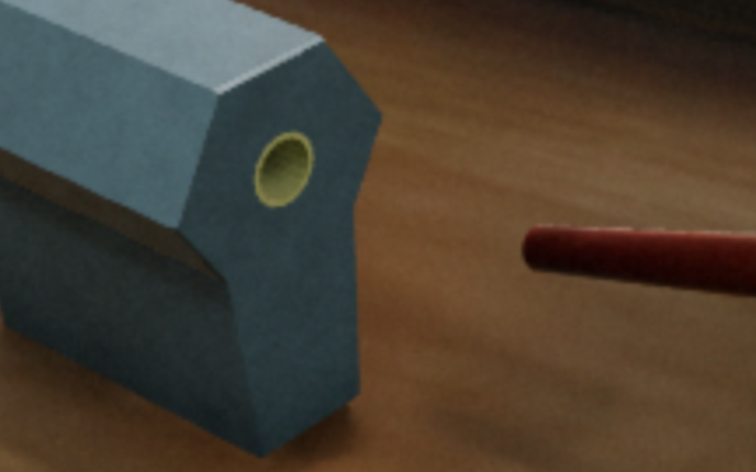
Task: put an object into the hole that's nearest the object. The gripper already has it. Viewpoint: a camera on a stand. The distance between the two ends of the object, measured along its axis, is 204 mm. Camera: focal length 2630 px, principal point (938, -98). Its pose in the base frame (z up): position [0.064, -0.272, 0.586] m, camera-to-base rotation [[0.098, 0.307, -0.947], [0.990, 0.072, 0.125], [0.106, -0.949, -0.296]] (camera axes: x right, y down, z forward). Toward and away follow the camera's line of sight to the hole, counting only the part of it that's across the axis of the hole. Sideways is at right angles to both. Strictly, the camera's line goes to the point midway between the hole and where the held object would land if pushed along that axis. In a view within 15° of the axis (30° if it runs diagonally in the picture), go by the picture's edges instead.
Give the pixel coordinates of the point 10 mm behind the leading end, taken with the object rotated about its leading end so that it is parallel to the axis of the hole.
(629, 290)
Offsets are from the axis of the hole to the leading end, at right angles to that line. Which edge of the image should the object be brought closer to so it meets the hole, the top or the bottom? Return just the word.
bottom
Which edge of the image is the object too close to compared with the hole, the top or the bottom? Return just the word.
top
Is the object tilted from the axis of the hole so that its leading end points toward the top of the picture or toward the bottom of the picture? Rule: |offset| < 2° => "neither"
Down
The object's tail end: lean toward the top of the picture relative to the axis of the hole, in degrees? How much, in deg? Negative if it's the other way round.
12
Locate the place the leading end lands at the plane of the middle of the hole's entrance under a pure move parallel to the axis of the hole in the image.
(346, 168)
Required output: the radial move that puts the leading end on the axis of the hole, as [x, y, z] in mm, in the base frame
[5.1, -4.3, 1.8]
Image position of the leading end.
(531, 248)
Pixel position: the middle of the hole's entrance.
(284, 169)
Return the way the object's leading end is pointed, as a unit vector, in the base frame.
[-0.67, -0.69, -0.29]
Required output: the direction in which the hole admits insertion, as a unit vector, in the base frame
[-0.64, -0.77, 0.00]
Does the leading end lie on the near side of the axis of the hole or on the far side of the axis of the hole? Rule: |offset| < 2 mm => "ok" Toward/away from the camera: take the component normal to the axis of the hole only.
Far side
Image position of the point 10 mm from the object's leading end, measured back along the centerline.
(621, 256)
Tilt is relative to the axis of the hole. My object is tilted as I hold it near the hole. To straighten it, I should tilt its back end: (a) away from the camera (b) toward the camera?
a
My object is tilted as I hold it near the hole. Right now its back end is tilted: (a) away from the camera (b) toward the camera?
b
